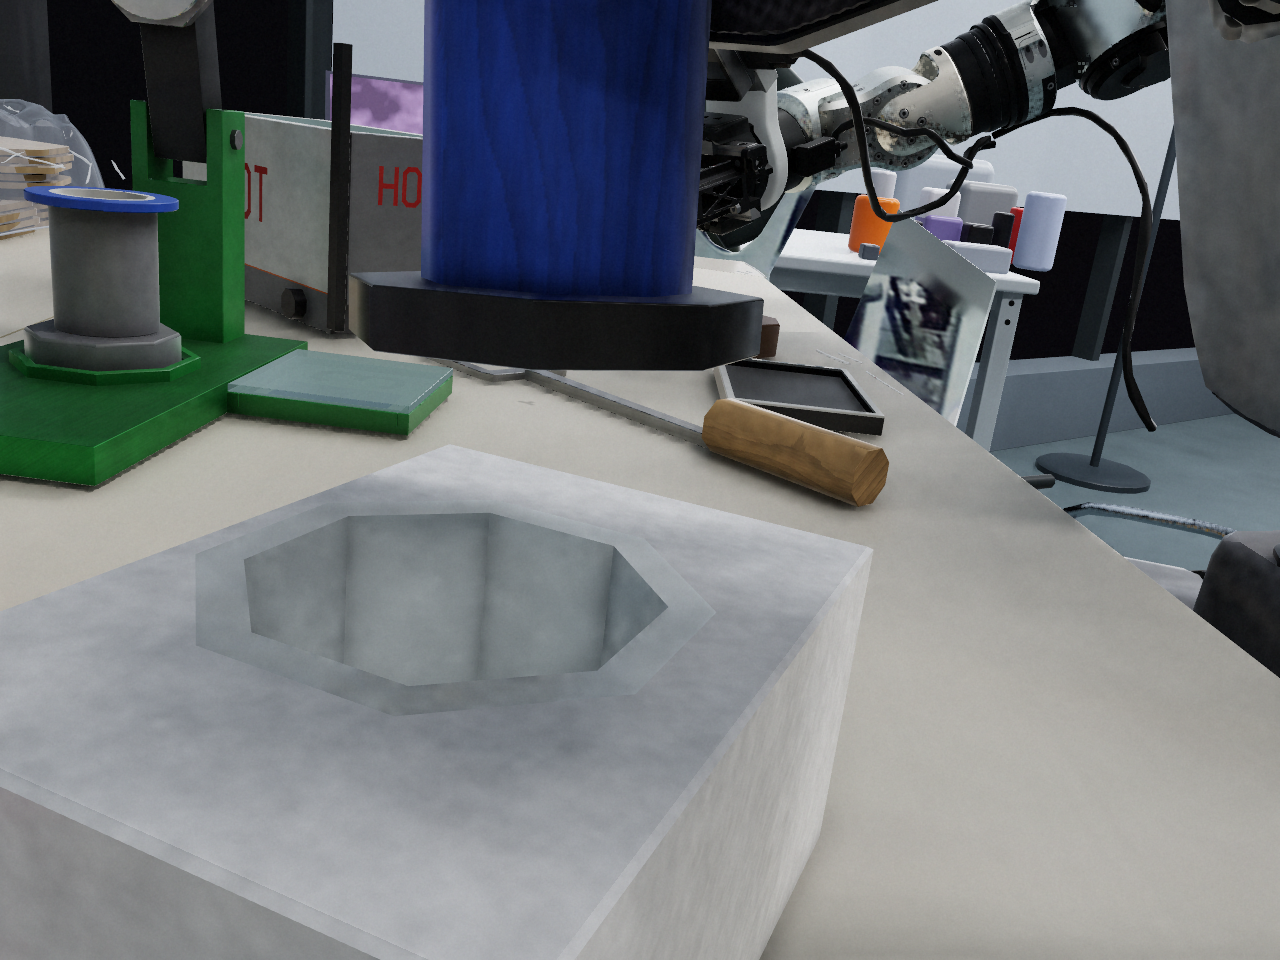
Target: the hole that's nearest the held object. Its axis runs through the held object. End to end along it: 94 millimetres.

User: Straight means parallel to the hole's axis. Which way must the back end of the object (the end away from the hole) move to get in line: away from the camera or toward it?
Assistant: Toward it

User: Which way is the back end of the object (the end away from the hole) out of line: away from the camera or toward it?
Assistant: Away from the camera

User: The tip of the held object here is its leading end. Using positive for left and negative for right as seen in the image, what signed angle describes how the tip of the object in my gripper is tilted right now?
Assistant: -3°

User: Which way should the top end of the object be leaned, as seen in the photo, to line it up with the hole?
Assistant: Right

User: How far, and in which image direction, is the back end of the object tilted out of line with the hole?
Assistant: 3° to the left

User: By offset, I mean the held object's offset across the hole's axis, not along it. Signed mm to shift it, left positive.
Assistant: 9.6 mm

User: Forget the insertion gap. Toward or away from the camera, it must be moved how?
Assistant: Toward the camera

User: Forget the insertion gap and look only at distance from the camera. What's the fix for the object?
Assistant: Move it toward the camera.
